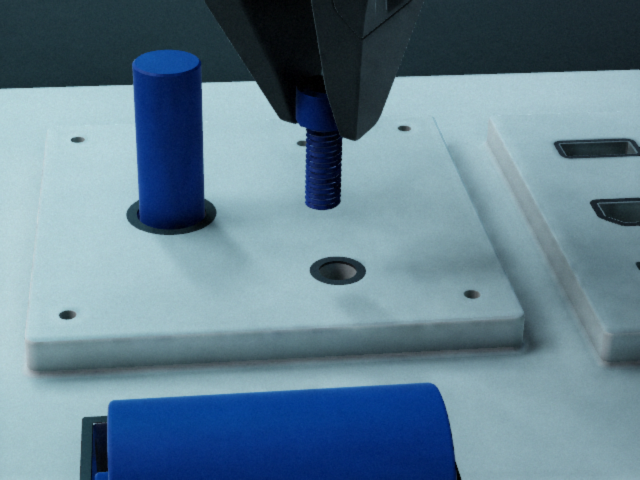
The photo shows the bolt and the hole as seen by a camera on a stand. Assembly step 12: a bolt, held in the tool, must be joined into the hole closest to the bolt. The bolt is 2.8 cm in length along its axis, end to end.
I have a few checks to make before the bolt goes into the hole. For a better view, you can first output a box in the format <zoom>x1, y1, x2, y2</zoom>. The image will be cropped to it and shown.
<zoom>180, 40, 500, 360</zoom>
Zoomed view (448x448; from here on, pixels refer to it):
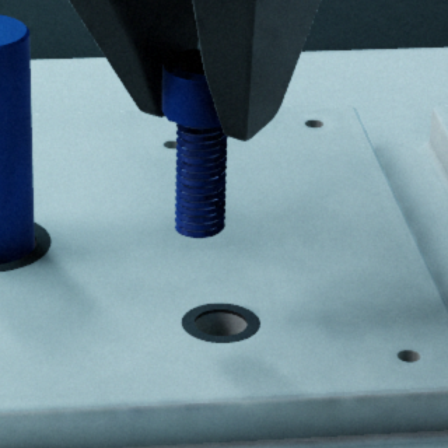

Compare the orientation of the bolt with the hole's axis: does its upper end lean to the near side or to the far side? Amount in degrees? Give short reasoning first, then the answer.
If it were straight, the bolt would be seen about 62° from end-on
It's seen about 62° from end-on
Its upper end leans 62 - 62 = 0°
Answer: 0 degrees

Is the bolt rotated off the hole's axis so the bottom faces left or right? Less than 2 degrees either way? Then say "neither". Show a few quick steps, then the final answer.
Bottom at x=199, y=226
20 mm back along its center line: x=202, y=113
If it were straight, that would be at x=202, y=113
The difference has a component of 0.1 px right
At about 6.39 px/mm, that's 0.1 / 6.39 = 0.0 mm
Its upper end leans asin(0.0 / 20) = 0° that way
Answer: neither
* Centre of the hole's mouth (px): x=220, y=322
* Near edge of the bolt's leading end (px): x=199, y=238
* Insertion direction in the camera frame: [-0.02, 0.87, 0.49]
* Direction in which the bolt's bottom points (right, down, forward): [-0.02, 0.87, 0.49]
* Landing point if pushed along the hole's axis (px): x=197, y=324
